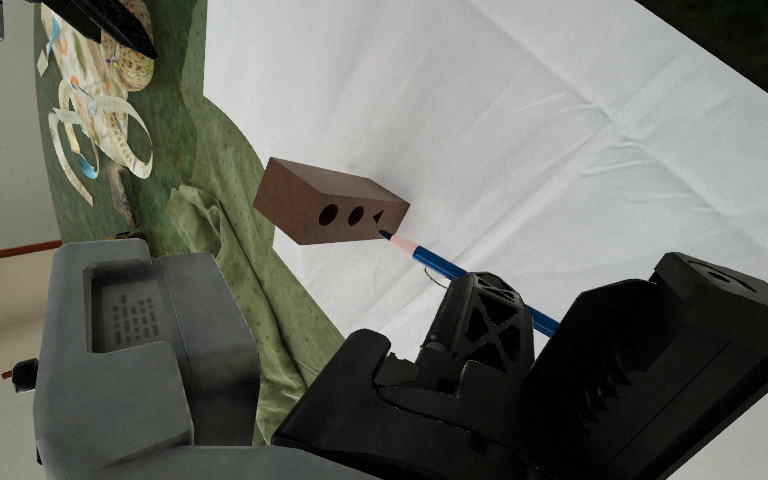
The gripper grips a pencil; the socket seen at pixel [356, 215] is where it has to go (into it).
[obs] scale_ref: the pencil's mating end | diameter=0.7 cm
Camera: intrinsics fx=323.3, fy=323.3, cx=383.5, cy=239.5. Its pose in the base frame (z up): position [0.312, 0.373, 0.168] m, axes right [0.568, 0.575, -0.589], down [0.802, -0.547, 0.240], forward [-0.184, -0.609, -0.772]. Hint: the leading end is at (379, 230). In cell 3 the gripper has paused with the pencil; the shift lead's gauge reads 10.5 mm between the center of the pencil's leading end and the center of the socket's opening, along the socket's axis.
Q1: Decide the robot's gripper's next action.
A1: Tilt the pencil's tail end 5° toward the bottom of the picture, pivoting on its leading end. Shift the pencil 8.1 mm nearer to the camera. Then guide it straight in.

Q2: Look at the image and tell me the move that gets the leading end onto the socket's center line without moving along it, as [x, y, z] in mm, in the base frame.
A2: [-1.5, 3.6, 7.1]

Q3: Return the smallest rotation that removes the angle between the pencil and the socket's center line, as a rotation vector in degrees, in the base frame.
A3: [2, -4, -3]

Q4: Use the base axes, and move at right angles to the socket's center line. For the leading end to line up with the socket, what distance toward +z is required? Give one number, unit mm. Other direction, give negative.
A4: 7.1

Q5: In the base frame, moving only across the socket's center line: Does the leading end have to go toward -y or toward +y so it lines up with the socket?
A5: +y

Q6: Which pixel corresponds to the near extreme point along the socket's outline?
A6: (351, 212)

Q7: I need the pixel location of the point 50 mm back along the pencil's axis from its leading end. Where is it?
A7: (472, 284)

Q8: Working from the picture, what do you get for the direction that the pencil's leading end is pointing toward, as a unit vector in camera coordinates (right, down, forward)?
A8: [-0.80, -0.46, 0.38]

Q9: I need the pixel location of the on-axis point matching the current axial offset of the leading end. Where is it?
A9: (372, 227)

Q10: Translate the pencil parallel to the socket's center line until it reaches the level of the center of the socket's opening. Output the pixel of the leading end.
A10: (363, 219)

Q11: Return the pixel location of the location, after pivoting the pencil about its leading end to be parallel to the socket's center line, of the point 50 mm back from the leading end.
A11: (466, 292)
